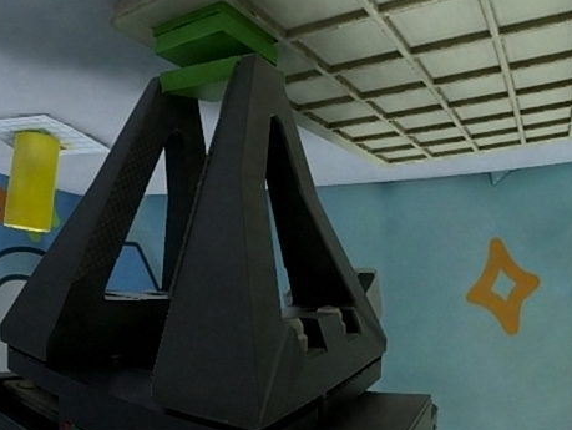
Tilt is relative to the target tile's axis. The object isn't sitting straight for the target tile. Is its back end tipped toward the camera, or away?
Away
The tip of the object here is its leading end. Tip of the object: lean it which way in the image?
Right
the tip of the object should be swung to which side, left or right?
right
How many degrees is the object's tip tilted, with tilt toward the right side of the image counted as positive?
-7.4°
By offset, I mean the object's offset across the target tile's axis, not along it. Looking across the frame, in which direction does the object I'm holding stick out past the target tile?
To the right.
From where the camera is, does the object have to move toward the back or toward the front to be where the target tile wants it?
back
